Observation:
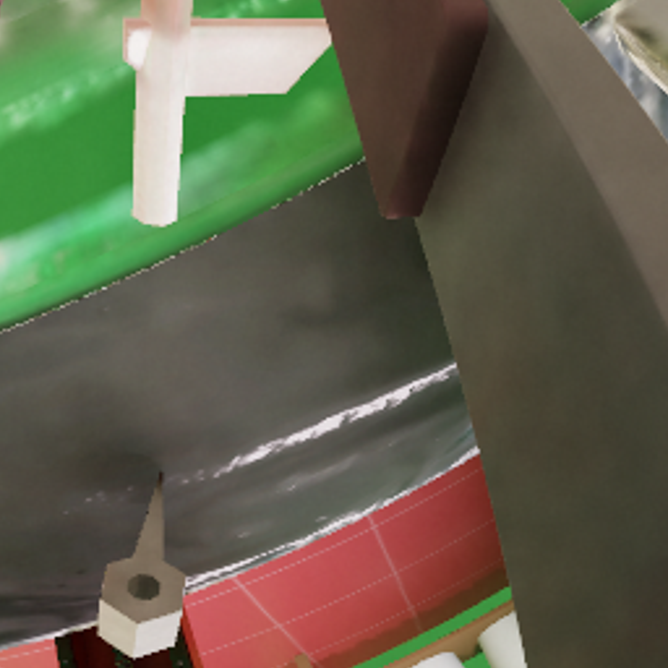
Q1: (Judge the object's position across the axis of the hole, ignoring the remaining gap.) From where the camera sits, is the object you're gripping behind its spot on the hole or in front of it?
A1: In front
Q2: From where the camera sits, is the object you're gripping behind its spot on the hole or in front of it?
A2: In front
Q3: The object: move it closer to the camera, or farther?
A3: Farther
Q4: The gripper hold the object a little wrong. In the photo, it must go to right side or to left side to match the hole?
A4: Right side
